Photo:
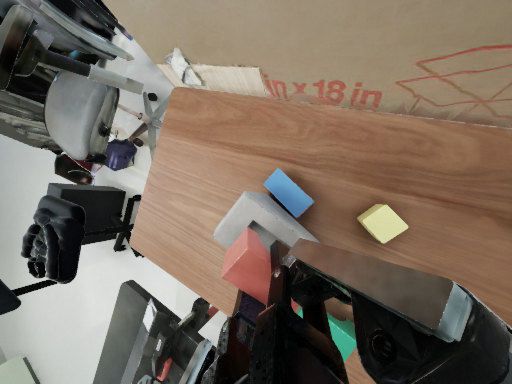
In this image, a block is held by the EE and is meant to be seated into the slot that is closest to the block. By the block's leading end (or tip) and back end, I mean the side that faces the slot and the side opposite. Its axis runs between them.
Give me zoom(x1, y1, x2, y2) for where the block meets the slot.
zoom(200, 170, 350, 320)
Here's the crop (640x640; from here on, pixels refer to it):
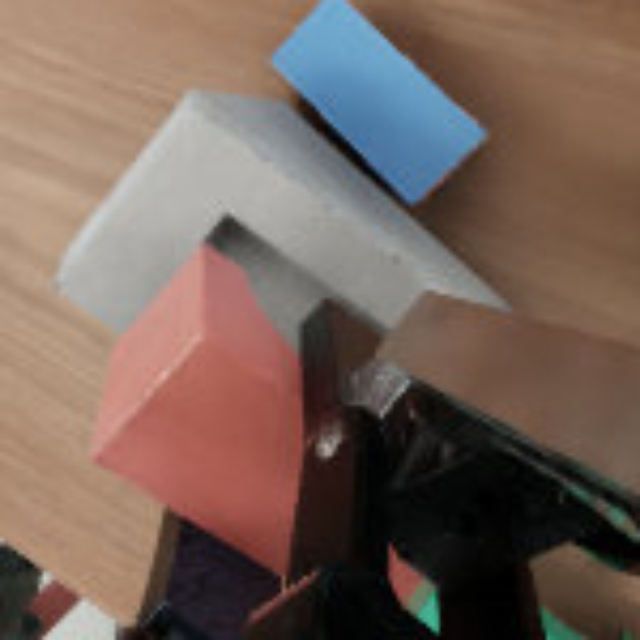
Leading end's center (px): (276, 375)
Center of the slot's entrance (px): (288, 335)
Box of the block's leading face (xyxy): [111, 239, 433, 496]
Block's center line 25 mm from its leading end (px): (289, 473)
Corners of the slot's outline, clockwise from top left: (225, 212), (425, 355), (346, 448), (145, 313)
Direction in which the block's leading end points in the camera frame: [-0.04, -0.26, 0.96]
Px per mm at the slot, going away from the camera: 3.9
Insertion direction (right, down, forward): [-0.08, -0.18, 0.98]
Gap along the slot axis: 22.6 mm
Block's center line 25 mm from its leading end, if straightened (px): (296, 461)
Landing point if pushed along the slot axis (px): (263, 320)
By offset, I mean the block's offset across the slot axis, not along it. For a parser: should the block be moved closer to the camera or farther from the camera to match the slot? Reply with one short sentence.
It should be moved farther from the camera.
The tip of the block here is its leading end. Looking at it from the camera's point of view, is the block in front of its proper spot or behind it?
front
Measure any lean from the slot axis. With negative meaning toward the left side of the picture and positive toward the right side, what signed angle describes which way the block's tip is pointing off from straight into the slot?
+4°
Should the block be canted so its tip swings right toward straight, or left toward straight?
Left
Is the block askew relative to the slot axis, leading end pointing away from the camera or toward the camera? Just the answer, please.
Toward
